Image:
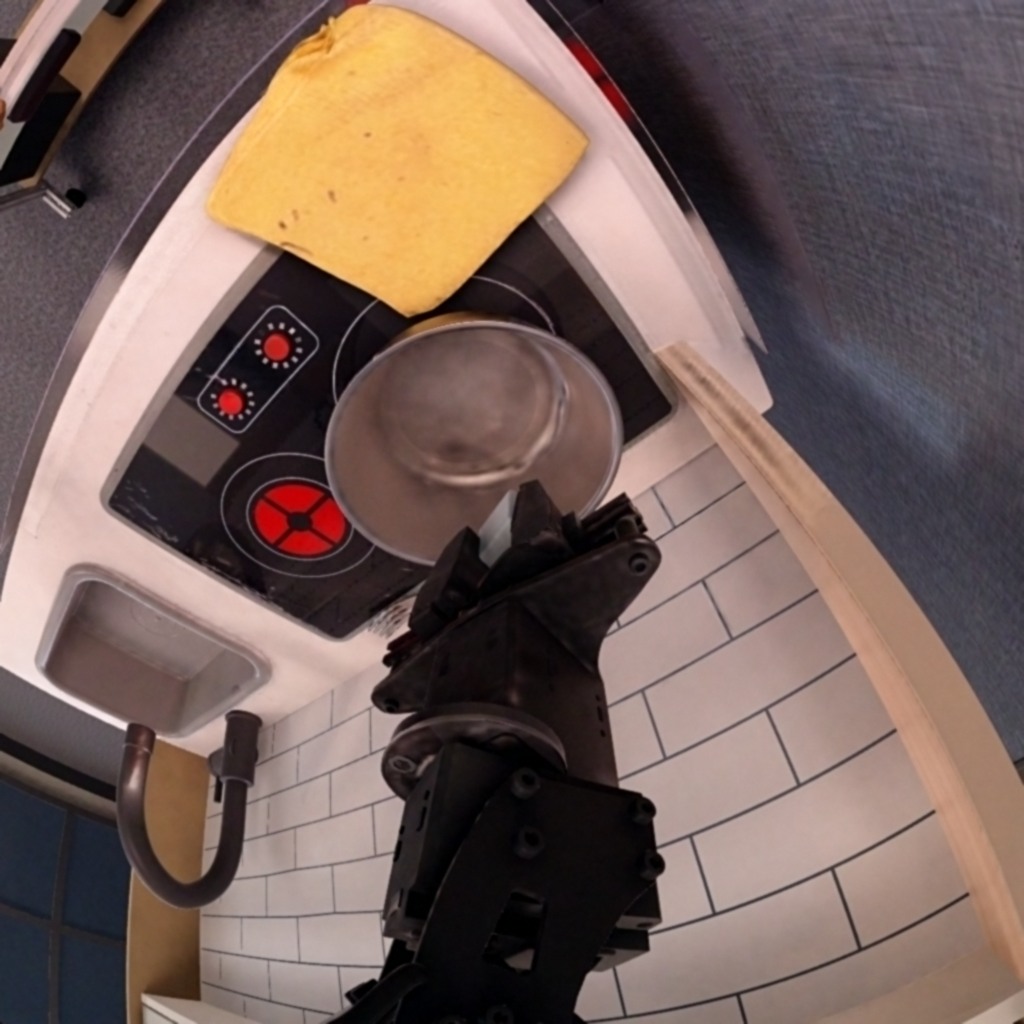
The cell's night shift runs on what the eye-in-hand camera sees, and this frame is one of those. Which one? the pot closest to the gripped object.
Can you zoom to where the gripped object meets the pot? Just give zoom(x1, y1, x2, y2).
zoom(200, 190, 820, 810)
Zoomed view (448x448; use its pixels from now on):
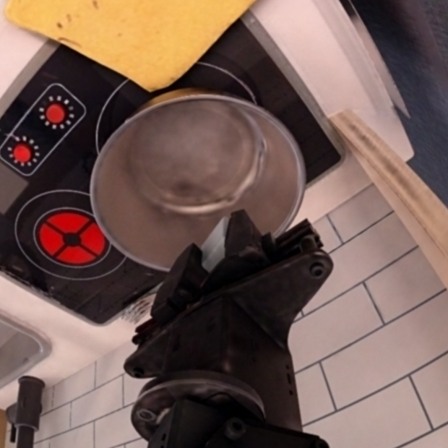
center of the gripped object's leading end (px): [230, 241]
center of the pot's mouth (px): [200, 199]
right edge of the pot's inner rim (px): [301, 177]
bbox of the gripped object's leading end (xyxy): [200, 214, 260, 266]
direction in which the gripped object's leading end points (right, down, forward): [0.01, -0.48, 0.88]
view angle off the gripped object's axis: 30 degrees
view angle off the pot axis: 37 degrees
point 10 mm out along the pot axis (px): [202, 210]
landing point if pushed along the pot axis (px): [227, 230]

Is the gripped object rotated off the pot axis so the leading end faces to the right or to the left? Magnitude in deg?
7 degrees right

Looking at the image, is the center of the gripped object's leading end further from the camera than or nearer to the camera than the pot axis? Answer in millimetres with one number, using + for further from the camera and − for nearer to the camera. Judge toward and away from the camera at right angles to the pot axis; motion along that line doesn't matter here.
26.3

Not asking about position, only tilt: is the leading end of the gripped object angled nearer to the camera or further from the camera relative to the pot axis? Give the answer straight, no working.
further

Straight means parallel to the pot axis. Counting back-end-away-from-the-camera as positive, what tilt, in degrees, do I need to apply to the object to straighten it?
15 degrees

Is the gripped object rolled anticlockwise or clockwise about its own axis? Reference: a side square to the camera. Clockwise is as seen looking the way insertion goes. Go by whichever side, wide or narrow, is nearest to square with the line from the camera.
clockwise

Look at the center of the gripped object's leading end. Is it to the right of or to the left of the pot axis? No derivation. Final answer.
right

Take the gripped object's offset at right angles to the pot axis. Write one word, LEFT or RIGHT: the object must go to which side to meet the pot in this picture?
LEFT
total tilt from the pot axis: 16 degrees
